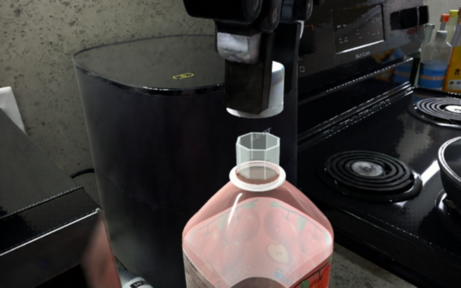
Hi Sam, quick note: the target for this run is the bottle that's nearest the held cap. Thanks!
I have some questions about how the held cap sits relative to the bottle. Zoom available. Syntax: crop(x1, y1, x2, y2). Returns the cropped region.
crop(200, 90, 300, 190)
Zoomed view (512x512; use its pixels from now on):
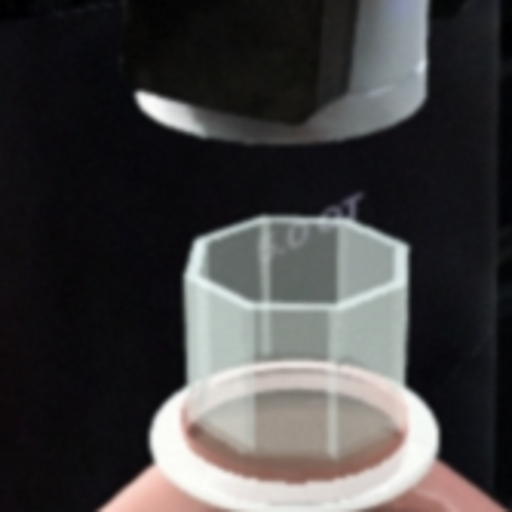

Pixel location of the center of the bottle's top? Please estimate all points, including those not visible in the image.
x=299, y=260

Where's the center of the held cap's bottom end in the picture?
x=280, y=92

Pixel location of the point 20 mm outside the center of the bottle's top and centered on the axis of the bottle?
x=299, y=84

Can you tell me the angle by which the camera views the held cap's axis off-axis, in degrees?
70°

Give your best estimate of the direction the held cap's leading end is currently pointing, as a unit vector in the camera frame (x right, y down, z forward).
[0.02, 0.90, 0.44]

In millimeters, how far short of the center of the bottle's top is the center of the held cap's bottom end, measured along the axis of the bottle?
17 mm

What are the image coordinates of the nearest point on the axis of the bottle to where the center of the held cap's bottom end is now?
x=299, y=108

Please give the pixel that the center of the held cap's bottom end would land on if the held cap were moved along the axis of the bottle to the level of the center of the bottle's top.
x=280, y=241

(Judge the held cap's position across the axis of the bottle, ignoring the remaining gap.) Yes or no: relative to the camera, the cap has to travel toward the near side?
Yes

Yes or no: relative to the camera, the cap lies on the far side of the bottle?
Yes

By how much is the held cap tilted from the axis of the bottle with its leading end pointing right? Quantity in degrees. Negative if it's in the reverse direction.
-1
